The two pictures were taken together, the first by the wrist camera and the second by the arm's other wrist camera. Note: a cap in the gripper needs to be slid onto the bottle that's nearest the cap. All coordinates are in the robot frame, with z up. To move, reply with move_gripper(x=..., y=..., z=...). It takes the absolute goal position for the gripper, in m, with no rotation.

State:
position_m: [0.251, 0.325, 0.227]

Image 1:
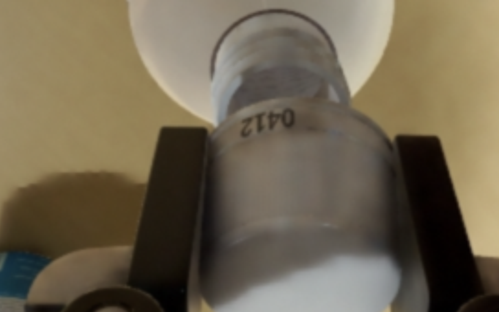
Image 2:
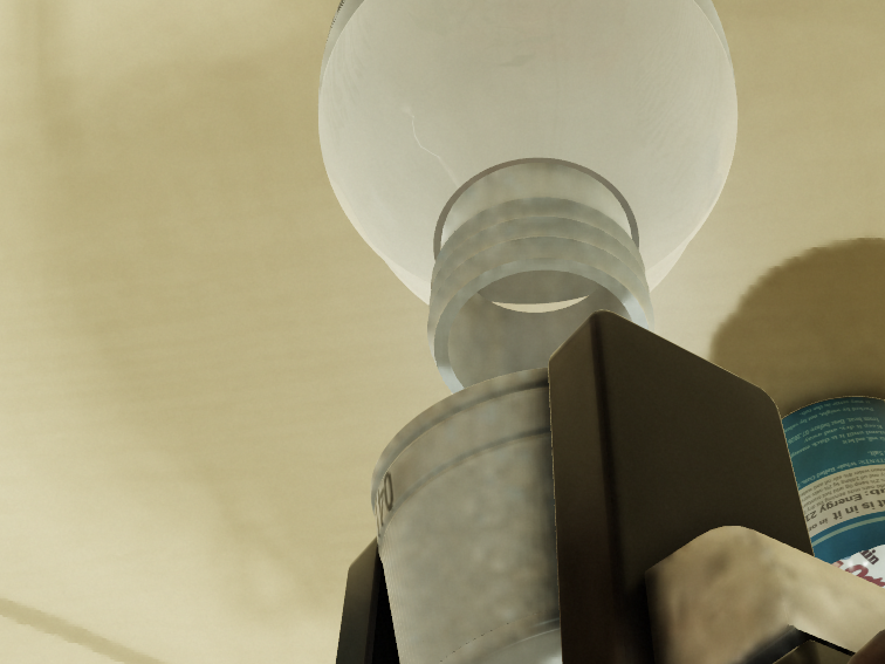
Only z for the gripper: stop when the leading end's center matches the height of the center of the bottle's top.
move_gripper(x=0.251, y=0.325, z=0.206)
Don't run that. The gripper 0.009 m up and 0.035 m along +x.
move_gripper(x=0.286, y=0.325, z=0.236)
